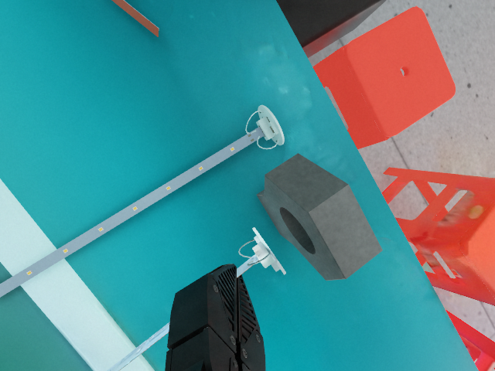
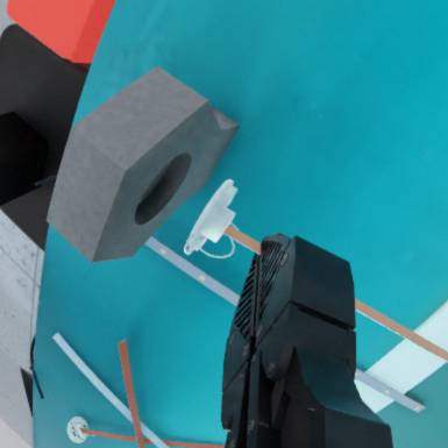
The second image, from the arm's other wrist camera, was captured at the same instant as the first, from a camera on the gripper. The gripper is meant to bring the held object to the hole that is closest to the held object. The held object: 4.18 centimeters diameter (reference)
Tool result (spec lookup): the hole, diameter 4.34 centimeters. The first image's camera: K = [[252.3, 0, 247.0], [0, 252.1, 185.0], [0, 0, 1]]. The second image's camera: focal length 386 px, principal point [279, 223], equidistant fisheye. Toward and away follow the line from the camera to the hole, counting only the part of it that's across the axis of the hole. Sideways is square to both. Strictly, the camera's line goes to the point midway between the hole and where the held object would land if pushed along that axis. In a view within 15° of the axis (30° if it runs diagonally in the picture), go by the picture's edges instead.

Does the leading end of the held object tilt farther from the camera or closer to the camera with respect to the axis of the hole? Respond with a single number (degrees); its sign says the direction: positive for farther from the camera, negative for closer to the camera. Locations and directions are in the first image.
-6

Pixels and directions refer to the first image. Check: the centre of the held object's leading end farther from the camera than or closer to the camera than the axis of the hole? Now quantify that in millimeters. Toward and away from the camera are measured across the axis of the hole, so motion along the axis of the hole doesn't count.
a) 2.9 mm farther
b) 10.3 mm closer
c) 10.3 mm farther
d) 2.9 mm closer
a
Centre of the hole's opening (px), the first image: [296, 230]
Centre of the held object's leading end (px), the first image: [270, 249]
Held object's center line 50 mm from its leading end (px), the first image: [216, 288]
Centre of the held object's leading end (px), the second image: [206, 215]
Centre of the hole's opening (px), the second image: [163, 189]
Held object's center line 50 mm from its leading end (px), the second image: [294, 269]
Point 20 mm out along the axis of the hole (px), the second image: [195, 213]
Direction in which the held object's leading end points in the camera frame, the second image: [-0.85, -0.52, -0.04]
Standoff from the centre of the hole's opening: 25.1 mm
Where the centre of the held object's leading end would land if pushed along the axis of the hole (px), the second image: [167, 185]
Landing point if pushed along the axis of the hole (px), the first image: [295, 231]

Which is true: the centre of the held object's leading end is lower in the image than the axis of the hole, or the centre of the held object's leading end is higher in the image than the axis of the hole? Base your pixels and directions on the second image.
Higher
